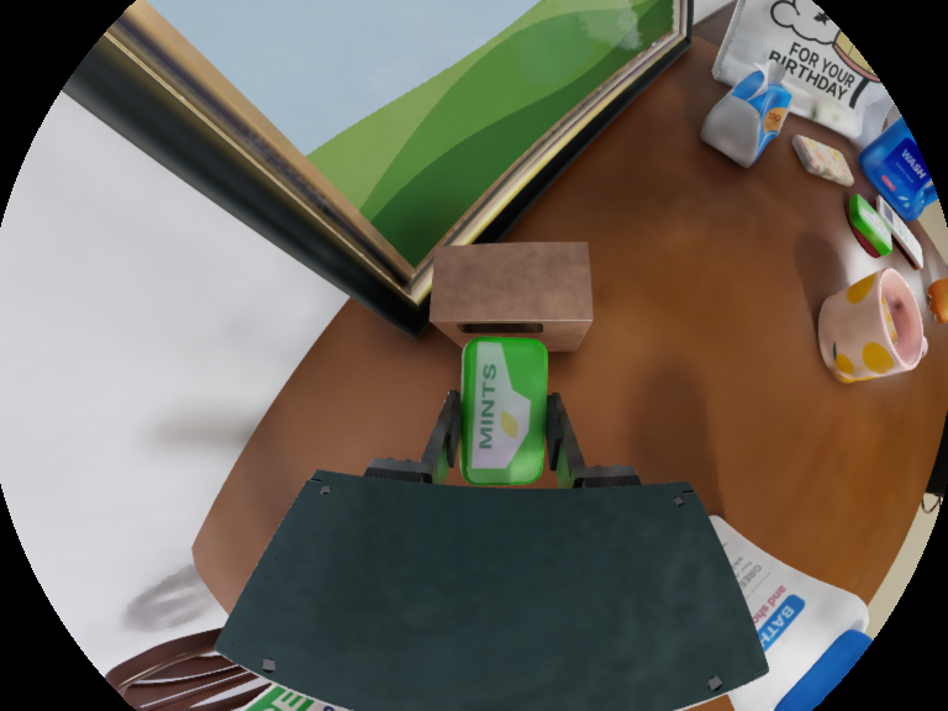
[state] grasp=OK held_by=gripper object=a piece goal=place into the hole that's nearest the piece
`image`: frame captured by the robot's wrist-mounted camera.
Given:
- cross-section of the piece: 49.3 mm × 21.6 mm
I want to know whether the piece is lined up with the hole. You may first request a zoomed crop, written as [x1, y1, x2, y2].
[360, 260, 640, 540]
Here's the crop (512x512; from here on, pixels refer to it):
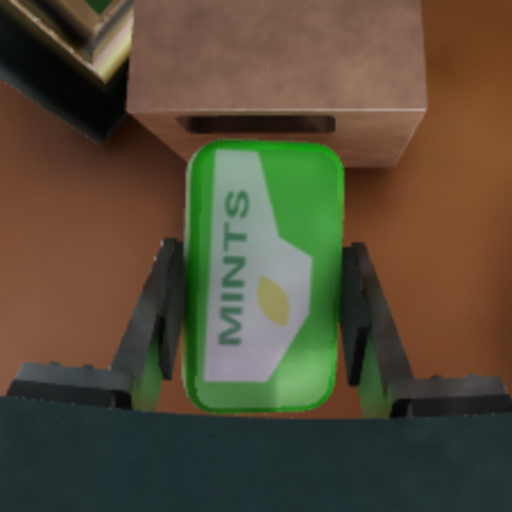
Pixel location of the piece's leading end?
(265, 142)
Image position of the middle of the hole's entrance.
(257, 124)
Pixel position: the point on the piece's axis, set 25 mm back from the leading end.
(263, 219)
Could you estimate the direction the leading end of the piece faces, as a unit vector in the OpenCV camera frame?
[0.03, -1.00, 0.04]
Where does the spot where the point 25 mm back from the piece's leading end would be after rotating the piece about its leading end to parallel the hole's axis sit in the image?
(263, 219)
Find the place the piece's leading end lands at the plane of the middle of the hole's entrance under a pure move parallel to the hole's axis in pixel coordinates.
(265, 124)
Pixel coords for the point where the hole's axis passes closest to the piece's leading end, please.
(256, 143)
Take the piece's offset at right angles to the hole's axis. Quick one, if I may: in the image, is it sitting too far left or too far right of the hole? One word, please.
right
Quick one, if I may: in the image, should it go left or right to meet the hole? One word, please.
left
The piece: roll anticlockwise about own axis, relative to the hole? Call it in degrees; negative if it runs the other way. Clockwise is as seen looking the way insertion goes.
-18
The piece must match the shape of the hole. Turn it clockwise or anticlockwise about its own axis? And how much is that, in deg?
anticlockwise, 18 degrees
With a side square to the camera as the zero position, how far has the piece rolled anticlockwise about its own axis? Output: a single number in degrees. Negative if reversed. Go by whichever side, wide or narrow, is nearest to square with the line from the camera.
-12
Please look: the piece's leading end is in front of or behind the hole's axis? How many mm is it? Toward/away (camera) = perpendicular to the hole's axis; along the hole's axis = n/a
Hard to tell from this view: probably between 10.0 mm in front and 3.0 mm behind. I'd look again from closer, or from another side.
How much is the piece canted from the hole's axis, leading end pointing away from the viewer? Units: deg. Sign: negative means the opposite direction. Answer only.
-7
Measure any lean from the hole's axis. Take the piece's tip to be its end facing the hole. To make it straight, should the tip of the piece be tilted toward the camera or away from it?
The tip should be tilted 7° away from the camera.
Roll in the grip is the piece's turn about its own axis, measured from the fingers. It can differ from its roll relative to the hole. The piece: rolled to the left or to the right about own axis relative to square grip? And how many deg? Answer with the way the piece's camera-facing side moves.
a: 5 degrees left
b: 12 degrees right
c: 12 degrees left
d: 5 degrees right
b
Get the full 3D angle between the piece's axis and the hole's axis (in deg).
7 degrees
